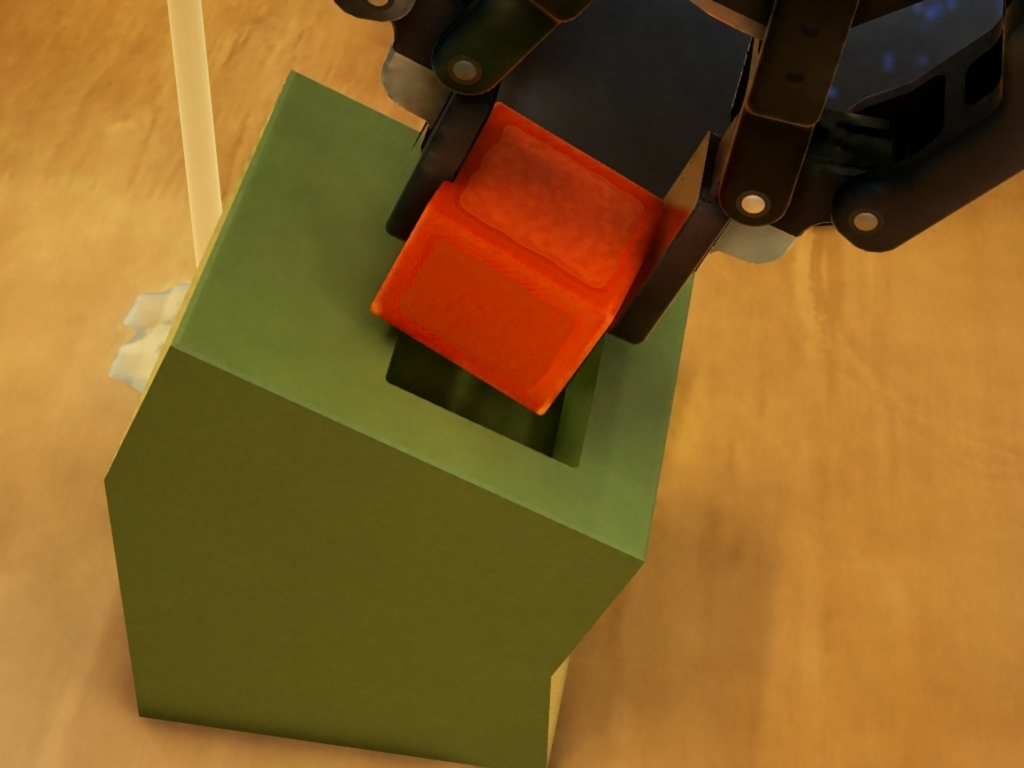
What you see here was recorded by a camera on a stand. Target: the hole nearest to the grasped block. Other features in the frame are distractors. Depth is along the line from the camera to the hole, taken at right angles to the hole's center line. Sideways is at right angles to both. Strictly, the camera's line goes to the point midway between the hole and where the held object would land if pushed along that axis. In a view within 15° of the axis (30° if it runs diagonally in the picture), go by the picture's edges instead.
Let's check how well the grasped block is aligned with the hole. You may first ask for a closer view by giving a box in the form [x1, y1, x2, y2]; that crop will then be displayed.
[230, 70, 690, 530]
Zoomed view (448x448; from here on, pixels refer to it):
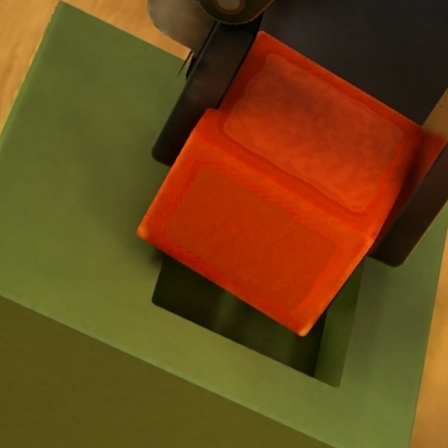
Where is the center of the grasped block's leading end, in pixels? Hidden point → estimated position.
[255, 227]
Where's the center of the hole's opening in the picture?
[263, 275]
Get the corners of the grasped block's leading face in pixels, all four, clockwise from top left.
[209, 121], [368, 220], [303, 340], [133, 235]
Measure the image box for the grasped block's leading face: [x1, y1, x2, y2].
[133, 121, 368, 340]
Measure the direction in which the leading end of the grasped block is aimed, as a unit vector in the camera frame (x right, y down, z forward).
[-0.39, 0.59, 0.71]
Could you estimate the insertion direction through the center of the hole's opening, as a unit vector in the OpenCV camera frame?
[-0.42, 0.62, 0.67]
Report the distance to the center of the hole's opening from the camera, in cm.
39.6 cm
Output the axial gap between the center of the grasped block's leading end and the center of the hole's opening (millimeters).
5
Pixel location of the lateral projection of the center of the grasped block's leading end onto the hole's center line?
[275, 257]
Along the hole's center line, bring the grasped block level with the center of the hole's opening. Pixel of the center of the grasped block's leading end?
[243, 245]
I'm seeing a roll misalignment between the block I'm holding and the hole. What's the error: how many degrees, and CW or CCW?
10° CW
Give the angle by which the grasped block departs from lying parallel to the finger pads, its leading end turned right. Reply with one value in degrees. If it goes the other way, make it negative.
0
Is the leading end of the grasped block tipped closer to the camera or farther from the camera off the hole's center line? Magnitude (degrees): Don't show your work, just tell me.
3° farther
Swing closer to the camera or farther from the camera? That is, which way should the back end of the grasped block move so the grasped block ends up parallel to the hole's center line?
farther
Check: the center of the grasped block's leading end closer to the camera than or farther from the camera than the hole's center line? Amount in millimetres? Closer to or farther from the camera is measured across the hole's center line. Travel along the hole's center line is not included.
4 mm farther
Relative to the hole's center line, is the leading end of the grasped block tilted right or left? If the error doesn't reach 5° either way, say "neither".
neither
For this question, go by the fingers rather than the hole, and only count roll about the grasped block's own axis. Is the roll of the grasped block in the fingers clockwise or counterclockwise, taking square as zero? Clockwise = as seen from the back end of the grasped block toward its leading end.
clockwise
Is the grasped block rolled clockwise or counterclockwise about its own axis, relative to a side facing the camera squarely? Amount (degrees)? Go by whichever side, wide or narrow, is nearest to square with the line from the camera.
1° counterclockwise
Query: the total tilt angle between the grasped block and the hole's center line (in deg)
3
